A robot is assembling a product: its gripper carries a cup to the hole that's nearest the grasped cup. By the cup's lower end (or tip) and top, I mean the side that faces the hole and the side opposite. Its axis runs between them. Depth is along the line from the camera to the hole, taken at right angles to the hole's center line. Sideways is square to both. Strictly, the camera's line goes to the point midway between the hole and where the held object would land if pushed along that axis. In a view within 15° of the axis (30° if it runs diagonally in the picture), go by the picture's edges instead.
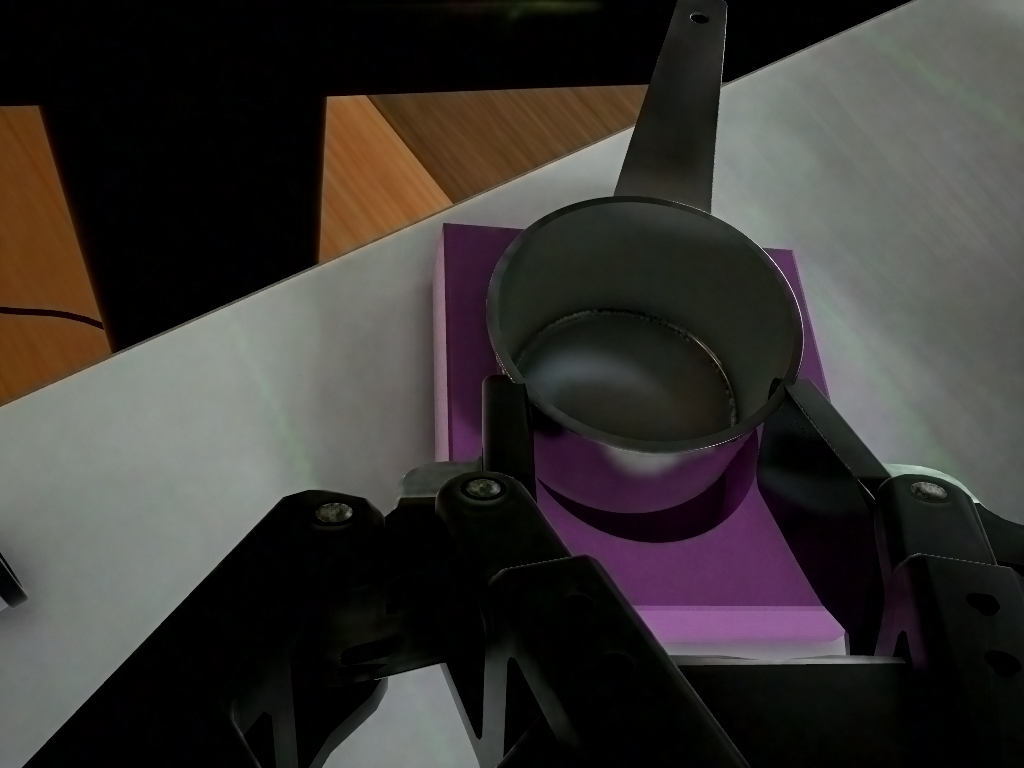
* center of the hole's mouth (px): [638, 423]
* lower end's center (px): [619, 406]
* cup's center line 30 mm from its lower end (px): [645, 315]
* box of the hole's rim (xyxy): [515, 317, 758, 542]
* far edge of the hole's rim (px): [689, 337]
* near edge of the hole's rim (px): [581, 520]
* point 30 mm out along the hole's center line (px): [687, 345]
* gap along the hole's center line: 8.1 mm
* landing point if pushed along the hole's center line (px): [608, 425]

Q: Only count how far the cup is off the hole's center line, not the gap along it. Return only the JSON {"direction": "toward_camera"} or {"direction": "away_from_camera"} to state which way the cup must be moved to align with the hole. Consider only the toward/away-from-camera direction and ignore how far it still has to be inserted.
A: {"direction": "away_from_camera"}

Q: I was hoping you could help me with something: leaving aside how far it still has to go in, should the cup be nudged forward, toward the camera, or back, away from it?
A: back
